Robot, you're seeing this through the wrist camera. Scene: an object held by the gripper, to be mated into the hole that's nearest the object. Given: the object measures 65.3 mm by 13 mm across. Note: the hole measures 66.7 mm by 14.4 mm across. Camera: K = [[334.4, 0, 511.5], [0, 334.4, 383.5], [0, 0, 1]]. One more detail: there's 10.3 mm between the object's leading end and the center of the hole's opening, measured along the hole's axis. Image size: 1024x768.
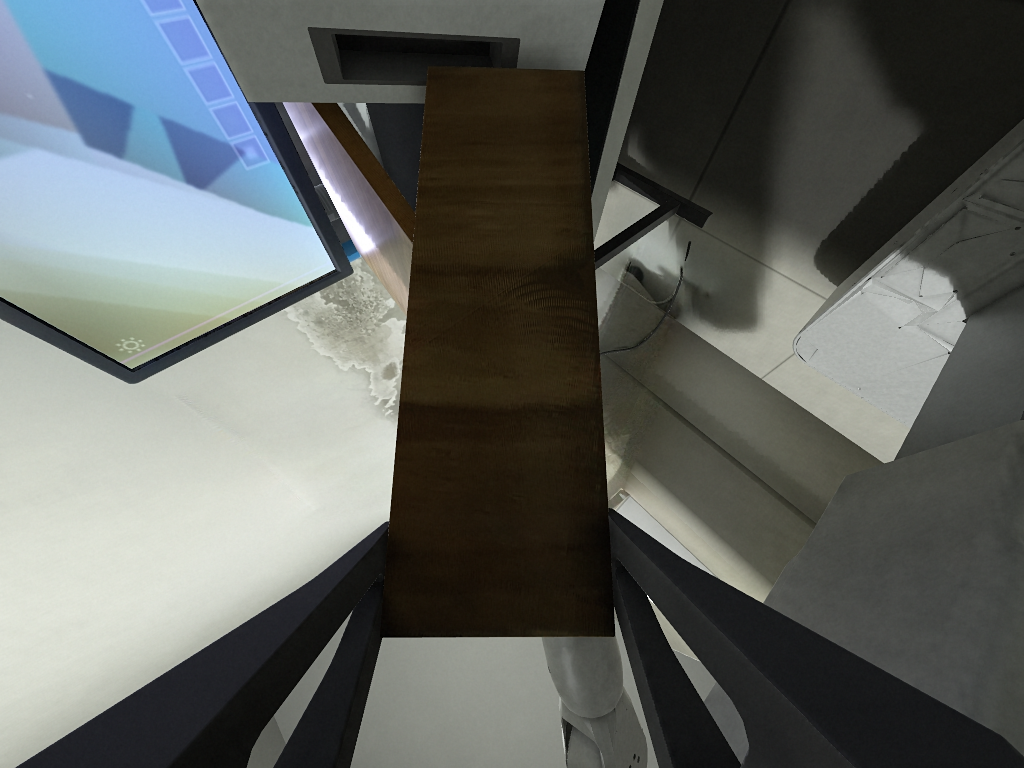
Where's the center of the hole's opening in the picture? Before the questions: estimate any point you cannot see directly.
(423, 60)

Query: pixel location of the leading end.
(506, 84)

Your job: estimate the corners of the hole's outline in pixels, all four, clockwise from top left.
(330, 33), (502, 42), (498, 83), (342, 79)

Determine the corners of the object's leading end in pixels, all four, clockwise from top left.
(427, 64), (584, 69), (577, 102), (433, 98)

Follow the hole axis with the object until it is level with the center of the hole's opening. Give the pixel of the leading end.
(500, 69)

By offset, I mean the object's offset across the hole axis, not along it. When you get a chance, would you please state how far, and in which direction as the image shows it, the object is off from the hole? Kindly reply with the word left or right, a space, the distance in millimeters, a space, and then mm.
right 30.4 mm

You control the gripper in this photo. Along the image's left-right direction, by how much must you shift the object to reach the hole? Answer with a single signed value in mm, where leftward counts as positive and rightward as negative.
+30.4 mm

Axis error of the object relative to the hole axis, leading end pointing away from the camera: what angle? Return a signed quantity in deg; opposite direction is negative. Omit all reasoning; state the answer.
-1

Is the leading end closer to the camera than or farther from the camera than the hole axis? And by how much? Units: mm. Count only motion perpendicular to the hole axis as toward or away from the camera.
14.6 mm farther

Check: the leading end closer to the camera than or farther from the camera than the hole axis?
farther

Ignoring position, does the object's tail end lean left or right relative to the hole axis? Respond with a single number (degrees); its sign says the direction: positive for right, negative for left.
-15

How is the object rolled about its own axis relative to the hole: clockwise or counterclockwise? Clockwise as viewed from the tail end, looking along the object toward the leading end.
counterclockwise

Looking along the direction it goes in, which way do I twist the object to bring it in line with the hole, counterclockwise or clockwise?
Twist it 8° clockwise.
